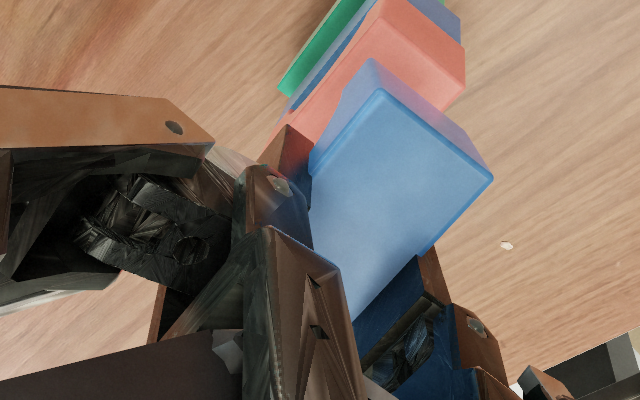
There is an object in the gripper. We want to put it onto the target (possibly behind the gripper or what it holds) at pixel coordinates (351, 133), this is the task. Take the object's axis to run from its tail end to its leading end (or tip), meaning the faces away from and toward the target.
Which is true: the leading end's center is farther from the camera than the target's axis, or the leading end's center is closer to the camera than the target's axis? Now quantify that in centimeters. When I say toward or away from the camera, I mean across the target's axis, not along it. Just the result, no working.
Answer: 0.0 cm
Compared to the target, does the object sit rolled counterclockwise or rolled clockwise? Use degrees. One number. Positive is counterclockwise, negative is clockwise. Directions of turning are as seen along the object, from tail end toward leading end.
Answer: 0
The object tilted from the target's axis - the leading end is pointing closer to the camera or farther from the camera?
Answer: Farther
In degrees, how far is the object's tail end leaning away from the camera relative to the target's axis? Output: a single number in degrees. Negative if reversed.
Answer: -11
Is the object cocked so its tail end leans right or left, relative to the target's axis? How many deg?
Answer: Right, 6 degrees
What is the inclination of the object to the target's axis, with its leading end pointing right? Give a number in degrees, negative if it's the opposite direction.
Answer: -6
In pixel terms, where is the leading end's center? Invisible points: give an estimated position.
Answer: (336, 192)
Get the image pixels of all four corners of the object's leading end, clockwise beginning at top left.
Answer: (369, 53), (467, 132), (307, 309), (214, 247)
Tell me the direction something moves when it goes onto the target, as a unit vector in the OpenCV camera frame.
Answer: [0.17, -0.53, 0.83]
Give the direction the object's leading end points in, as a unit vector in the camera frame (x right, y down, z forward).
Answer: [0.02, -0.39, 0.92]
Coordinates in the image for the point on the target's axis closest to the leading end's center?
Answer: (334, 190)
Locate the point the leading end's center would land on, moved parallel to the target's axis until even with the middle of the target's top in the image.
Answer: (352, 135)
